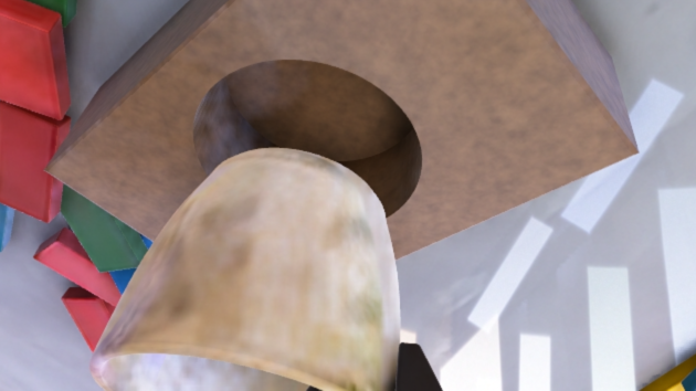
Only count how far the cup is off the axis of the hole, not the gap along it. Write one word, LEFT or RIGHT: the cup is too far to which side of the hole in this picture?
RIGHT

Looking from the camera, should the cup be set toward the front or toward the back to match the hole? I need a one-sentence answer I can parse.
It should be set toward the back.

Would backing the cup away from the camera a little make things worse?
No

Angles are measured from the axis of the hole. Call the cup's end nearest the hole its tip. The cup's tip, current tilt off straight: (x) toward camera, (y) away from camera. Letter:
x

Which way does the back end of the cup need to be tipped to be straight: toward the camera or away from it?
The back end needs to be tipped toward the camera.
